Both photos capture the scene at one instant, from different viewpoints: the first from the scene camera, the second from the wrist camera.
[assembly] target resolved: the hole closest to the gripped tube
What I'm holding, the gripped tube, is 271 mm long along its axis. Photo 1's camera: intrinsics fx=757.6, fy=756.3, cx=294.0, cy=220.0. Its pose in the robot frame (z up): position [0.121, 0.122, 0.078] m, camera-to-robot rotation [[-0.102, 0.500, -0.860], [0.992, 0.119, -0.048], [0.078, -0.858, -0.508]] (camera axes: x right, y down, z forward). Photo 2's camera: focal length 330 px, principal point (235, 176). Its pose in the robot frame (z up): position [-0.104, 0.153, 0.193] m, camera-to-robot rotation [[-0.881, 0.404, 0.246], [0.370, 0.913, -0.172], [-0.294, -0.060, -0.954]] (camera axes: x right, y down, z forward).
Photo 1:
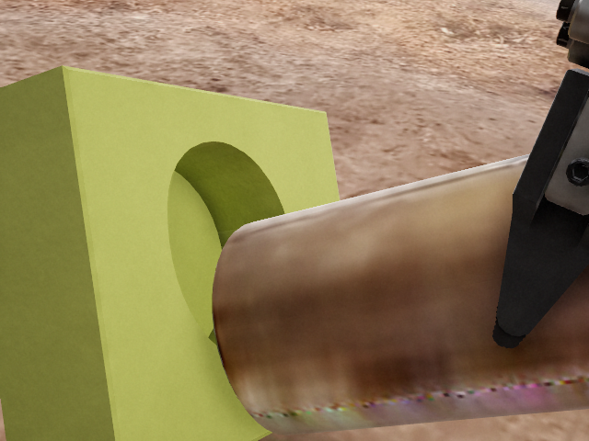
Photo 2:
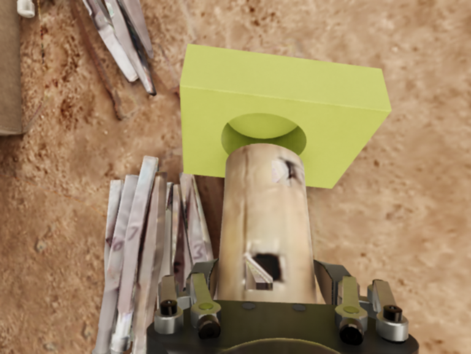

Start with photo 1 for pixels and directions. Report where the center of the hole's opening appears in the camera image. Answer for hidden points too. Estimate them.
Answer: (235, 247)
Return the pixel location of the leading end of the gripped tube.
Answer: (271, 327)
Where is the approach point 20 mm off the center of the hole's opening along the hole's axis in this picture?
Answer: (292, 238)
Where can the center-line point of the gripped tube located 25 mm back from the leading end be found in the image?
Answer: (343, 316)
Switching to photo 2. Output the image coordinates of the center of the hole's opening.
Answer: (261, 142)
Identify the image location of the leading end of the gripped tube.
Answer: (262, 167)
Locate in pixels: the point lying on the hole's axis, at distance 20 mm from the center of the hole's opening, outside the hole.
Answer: (260, 165)
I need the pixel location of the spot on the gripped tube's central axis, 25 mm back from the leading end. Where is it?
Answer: (262, 193)
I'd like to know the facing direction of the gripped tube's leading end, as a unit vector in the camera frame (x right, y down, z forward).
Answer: [0.04, -0.83, 0.55]
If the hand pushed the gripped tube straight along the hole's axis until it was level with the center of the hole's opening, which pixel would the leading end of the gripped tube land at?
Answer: (262, 162)
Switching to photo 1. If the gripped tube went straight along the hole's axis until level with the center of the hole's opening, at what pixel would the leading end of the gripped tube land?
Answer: (259, 328)
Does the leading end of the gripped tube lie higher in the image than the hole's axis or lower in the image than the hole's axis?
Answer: lower
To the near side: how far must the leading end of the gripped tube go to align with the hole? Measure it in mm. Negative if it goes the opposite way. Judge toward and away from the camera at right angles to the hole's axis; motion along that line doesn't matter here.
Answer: 7
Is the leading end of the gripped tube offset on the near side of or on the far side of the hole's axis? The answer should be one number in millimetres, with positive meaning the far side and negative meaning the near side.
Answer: 7
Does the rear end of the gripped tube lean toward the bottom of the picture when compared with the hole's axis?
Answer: no
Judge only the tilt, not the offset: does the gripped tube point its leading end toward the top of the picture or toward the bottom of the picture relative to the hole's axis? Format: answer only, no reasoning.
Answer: down
